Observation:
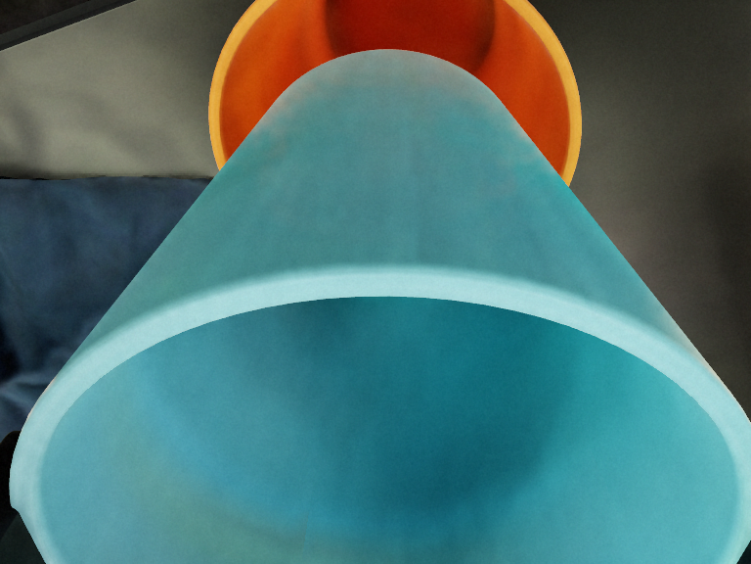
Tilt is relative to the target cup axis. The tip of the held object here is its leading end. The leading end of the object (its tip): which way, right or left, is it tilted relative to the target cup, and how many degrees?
Left, 4°
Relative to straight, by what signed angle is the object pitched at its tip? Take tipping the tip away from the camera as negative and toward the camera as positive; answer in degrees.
-2°
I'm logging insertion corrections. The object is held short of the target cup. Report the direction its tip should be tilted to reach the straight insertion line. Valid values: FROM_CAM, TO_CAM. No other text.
TO_CAM
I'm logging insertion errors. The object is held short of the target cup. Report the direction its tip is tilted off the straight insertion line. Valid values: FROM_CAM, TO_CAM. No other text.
FROM_CAM
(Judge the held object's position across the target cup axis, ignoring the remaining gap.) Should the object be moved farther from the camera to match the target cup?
No
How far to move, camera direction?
2.9 mm toward the camera.
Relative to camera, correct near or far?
Near
